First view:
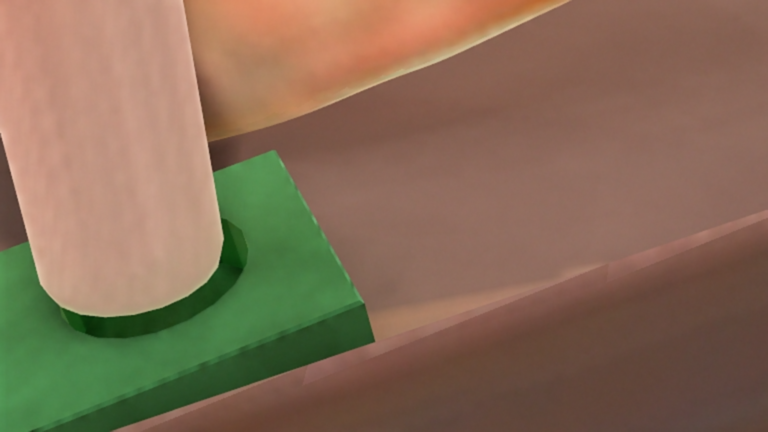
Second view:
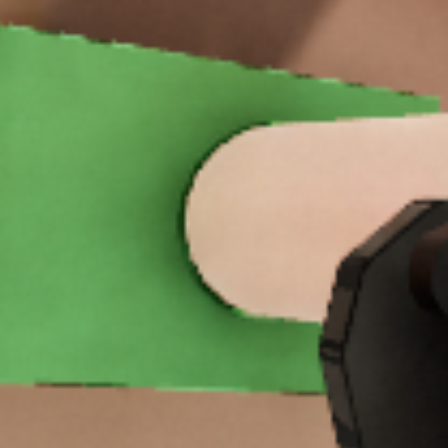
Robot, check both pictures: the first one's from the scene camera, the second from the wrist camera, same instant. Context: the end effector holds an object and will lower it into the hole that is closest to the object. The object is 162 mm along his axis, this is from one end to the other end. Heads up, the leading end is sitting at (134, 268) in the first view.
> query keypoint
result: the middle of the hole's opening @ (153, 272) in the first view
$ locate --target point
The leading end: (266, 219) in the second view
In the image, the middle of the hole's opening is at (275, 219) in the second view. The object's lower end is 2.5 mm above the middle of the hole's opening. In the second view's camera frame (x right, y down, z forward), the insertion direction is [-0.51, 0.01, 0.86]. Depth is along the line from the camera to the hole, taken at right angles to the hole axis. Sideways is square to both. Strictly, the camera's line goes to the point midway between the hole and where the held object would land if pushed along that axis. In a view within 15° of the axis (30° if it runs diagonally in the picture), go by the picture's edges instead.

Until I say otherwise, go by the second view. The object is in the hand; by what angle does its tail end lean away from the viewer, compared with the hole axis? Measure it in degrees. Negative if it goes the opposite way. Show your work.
If it were straight, the object would be seen about 24° from end-on
It's seen about 33° from end-on
Its tail end leans 33 - 24 = 9° away from the viewer, so its leading end points toward the viewer
So: +9
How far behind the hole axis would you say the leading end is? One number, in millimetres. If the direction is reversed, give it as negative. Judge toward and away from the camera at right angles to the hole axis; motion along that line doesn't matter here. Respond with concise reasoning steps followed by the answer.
The second view: leading end at (266, 219), hole at (275, 219)
The first view: leading end at (134, 268), hole at (153, 272)
Let g be the gap along the axis, d the offset away from the second view's camera, and s the offset downward in the second view
s ≈ 0.2 mm
In the second view it looks -1.7 mm out along the axis: 0.42 g + 0.91 d = -1.7
In the first view it looks 2.1 mm out along the axis: 0.82 g - 0.04 d - 0.57 s = 2.1
Solving: g = 2.6 mm, d = -3.0 mm
So: -3.0
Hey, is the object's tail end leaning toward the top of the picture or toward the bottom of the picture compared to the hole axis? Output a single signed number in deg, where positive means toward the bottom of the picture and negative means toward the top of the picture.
-4
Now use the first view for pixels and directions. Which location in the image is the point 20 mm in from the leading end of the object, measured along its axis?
(114, 176)
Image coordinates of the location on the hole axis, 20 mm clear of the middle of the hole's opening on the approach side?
(120, 189)
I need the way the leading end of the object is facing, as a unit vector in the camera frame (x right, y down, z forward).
[0.08, 0.86, 0.51]
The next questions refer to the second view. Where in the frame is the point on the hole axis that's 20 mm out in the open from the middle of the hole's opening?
(324, 227)
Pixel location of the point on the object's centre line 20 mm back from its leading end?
(330, 221)
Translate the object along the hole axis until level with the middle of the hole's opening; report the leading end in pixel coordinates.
(260, 218)
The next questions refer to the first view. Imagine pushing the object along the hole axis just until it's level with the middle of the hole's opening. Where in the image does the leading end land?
(138, 278)
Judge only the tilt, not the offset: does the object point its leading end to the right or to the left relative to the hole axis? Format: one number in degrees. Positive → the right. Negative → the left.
-9
